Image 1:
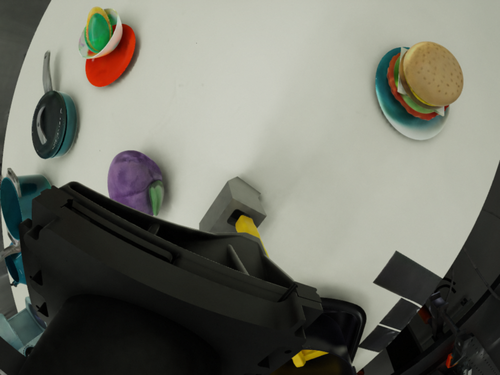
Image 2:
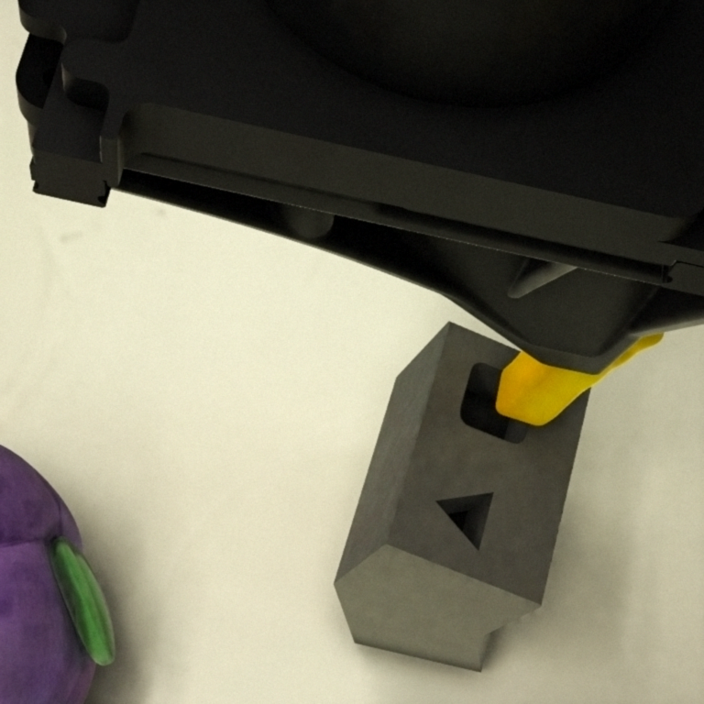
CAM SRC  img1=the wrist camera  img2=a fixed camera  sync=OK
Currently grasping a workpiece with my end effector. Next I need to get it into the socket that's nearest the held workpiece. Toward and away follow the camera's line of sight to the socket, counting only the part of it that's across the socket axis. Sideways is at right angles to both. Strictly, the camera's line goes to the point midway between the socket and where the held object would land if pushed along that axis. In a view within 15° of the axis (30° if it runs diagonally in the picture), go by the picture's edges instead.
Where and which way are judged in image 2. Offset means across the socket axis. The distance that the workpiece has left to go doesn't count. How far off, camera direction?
3.2 mm too far from the camera.

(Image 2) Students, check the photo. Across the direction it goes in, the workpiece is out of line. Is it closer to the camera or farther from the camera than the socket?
Farther

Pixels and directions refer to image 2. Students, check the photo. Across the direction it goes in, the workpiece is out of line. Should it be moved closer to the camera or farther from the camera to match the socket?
Closer

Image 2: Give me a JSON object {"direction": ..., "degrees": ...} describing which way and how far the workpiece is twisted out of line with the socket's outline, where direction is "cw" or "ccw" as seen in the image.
{"direction": "ccw", "degrees": 5}

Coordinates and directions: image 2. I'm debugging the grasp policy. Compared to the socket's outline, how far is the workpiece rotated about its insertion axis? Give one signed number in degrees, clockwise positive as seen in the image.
-5°
